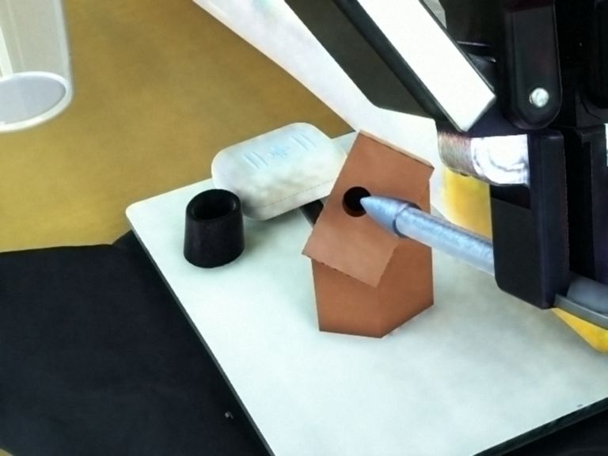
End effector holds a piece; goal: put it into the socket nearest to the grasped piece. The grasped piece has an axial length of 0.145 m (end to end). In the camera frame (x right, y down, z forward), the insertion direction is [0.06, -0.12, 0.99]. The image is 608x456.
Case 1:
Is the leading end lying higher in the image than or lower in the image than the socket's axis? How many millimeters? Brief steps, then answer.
Leading end at [363, 200], socket at [356, 201]
Gap along the axis ≈ 1.9 mm
Pushed straight in, it lands at [363, 200]
Its miss has a component of 1.5 px up in the image
Scale that way ≈ 3.32 px/mm
Offset = 1.5 / 3.32 = 0.5 mm
=> Higher, 0.5 mm

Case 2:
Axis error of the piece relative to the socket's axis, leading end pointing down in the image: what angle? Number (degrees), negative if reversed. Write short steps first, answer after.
Leading end at [363, 200]
50 mm back along its center line: [444, 235]
If it were straight, that would be at [360, 219]
The difference has a component of 18.5 px down in the image
At about 3.89 px/mm, that's 18.5 / 3.89 = 4.8 mm
Its back end leans asin(4.8 / 50) = 6° that way, so its leading end points up in the image
=> -6

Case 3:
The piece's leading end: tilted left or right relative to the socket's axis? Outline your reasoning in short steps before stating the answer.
Leading end at [363, 200]
50 mm back along its center line: [444, 235]
If it were straight, that would be at [360, 219]
The difference has a component of 84.1 px right
At about 3.93 px/mm, that's 84.1 / 3.93 = 21.4 mm
Its back end leans asin(21.4 / 50) = 25° that way, so its leading end points left
=> Left
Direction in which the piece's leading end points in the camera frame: [-0.37, -0.20, 0.91]
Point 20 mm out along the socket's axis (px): [355, 208]
